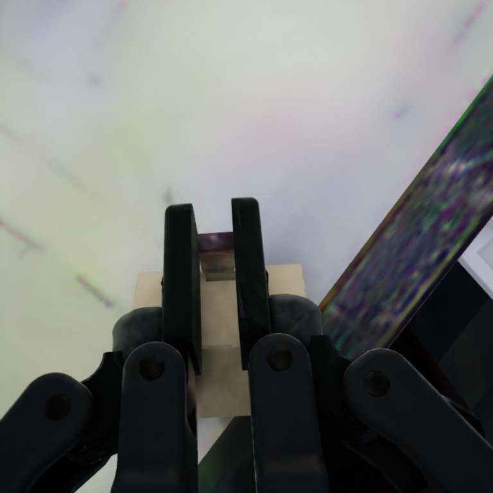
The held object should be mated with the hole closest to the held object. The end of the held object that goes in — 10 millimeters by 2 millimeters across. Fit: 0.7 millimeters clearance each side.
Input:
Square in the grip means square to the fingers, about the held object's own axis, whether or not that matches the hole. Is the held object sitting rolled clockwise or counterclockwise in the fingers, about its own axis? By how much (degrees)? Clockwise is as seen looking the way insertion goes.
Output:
1 degree counterclockwise

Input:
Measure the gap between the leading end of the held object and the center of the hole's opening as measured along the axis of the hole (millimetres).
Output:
0.8

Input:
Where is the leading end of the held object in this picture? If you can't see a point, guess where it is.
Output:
[218, 270]

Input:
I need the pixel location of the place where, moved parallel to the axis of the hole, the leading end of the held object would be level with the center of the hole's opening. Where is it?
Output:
[218, 272]

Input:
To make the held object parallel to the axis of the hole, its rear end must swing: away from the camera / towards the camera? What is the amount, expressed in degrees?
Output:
24 degrees away

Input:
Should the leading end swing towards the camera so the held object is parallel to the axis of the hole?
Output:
Yes

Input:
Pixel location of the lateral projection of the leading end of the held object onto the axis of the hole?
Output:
[224, 274]

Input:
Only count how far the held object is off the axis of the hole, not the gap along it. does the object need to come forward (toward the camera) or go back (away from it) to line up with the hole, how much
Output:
forward, 2.2 mm

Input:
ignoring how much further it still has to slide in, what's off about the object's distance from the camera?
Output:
it's too far

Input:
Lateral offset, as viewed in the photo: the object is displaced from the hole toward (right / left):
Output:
Left

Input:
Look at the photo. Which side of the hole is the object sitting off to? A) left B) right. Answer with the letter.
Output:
A

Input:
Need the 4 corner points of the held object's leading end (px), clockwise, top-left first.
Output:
[201, 268], [234, 266], [235, 272], [201, 274]

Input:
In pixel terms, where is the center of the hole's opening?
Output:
[224, 276]

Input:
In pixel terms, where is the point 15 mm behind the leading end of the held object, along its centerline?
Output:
[216, 247]

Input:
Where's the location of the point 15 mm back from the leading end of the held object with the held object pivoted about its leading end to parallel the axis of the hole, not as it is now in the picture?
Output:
[214, 230]

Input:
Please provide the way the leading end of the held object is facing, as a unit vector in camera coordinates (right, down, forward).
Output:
[-0.01, 0.47, 0.88]

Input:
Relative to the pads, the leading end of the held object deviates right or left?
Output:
Left
